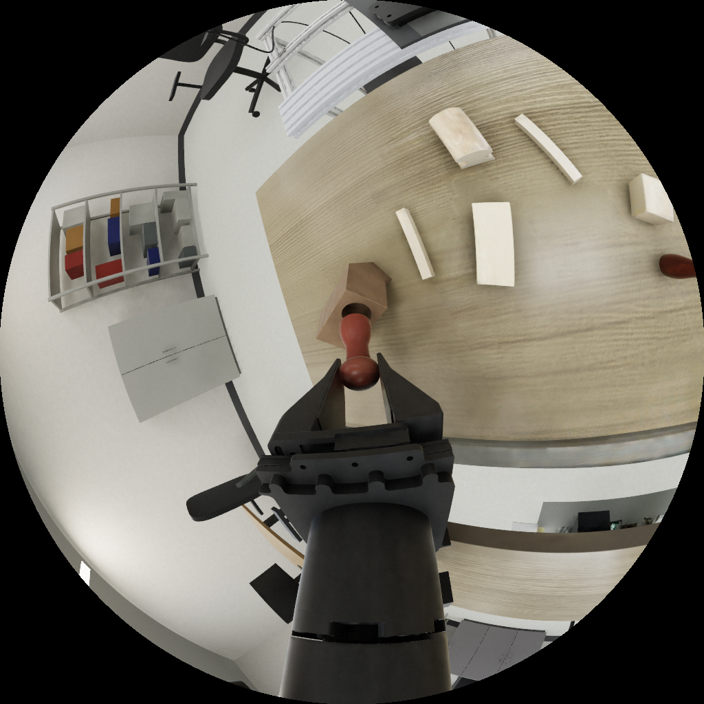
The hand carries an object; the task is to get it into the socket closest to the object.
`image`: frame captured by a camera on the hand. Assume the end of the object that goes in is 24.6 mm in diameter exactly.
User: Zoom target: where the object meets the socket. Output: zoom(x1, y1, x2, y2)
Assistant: zoom(270, 270, 410, 410)
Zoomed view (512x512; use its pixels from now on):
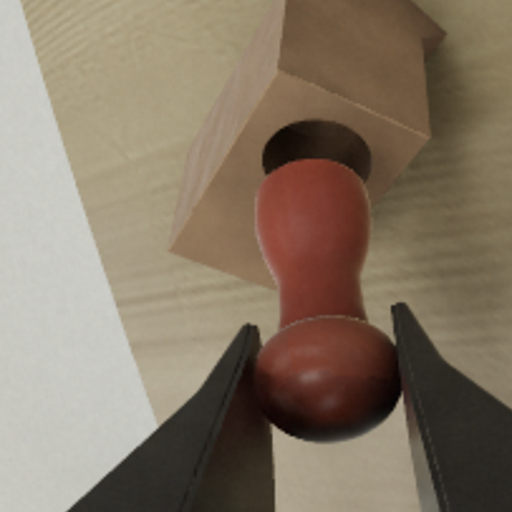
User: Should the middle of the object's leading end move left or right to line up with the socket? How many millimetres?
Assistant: right, 1 mm
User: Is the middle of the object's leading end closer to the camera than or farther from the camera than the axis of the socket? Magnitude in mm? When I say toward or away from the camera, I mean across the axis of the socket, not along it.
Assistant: closer, 4 mm
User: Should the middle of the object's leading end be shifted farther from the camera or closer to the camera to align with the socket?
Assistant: farther
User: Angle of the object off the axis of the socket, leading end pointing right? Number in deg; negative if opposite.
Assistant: -6
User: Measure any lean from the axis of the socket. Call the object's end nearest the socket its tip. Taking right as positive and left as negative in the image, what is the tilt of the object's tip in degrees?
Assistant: -6°
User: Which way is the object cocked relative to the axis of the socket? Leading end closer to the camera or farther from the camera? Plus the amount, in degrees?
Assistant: 0 deg
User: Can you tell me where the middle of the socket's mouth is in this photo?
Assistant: (317, 162)
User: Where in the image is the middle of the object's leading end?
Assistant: (311, 198)
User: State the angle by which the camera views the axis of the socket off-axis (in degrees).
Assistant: 42 deg
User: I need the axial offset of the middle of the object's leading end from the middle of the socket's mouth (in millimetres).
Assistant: 16 mm
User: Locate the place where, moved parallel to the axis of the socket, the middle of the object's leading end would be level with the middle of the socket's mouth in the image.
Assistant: (314, 150)
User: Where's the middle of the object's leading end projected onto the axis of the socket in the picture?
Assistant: (314, 210)
